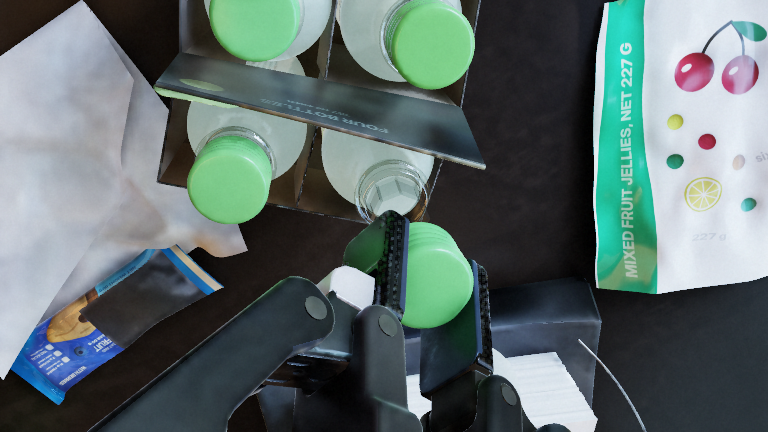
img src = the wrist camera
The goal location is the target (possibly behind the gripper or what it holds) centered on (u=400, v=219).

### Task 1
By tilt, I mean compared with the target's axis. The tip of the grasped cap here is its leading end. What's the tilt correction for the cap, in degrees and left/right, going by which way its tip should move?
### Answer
4.3° right
